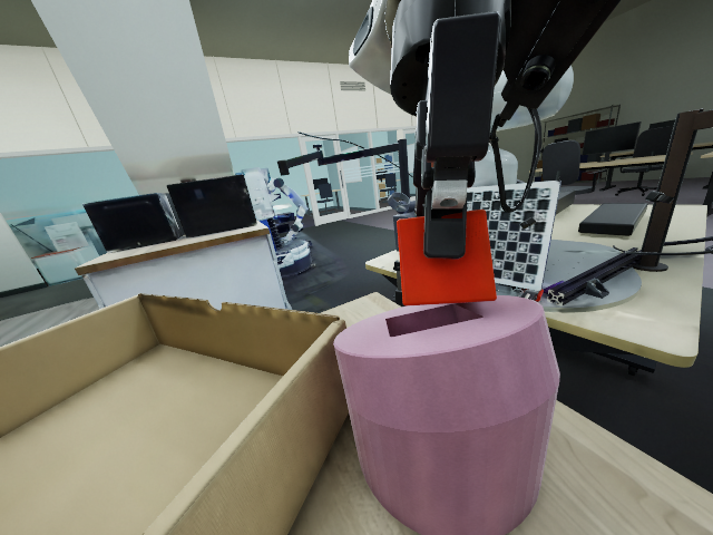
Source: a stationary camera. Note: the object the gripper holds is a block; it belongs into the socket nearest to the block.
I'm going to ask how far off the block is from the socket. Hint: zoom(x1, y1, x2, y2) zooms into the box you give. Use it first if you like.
zoom(310, 140, 580, 410)
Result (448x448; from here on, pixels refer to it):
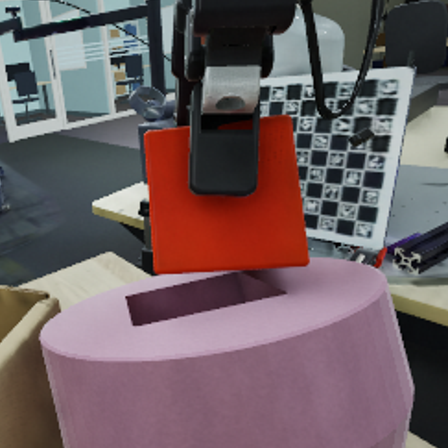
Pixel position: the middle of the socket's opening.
(193, 295)
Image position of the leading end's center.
(220, 268)
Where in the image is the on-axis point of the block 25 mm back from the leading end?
(213, 206)
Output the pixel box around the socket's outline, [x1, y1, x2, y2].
[125, 271, 289, 327]
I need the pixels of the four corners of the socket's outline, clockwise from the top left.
(125, 296), (237, 271), (289, 293), (132, 327)
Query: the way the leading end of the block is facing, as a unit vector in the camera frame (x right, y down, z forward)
[0.07, 0.99, -0.12]
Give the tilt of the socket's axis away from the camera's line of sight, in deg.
77 degrees
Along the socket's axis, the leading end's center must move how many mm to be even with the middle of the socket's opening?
7.6 mm
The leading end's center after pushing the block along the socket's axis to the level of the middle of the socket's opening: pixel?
(224, 287)
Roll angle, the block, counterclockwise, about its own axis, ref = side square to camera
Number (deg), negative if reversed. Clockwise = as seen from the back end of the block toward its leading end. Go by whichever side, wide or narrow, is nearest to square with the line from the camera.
7
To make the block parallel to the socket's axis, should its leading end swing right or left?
right
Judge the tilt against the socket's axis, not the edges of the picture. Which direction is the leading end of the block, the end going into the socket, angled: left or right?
left
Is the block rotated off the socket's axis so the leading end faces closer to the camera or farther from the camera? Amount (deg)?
closer, 8 degrees
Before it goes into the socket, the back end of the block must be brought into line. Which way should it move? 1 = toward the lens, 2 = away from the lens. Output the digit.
1
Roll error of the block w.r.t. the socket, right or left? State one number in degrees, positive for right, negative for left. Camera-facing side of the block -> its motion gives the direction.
-7
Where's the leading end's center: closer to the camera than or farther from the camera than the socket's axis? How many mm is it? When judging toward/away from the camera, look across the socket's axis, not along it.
Hard to tell from this view: probably between 3.0 mm closer and 10.0 mm farther. A closer look or another angle would help.
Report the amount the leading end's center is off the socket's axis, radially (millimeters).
13.1 mm
